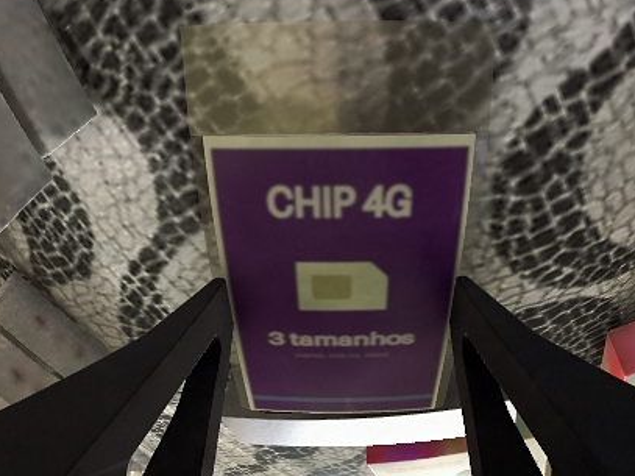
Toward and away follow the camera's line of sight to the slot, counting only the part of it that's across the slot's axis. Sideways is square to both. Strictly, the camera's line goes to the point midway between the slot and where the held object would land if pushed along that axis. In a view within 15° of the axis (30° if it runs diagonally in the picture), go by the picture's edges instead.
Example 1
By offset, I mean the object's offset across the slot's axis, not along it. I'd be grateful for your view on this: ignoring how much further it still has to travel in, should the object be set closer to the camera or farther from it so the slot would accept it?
farther
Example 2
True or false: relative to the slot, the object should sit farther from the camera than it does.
True
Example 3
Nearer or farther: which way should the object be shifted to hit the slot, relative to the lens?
Farther
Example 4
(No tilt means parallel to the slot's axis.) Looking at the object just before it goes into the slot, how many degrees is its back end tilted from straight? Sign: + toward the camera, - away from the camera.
-1.7°
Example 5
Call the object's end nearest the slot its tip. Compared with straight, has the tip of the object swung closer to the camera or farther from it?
closer
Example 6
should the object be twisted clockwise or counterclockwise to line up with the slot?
clockwise
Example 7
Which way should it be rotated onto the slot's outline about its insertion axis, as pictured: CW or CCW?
CW
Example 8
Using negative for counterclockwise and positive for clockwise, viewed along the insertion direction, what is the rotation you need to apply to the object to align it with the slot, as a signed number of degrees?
+5.1°
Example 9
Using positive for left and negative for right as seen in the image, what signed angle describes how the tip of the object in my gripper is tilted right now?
14.0°
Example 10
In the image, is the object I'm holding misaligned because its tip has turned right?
No
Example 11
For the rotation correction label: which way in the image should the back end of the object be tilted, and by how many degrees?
Left, 14.0°
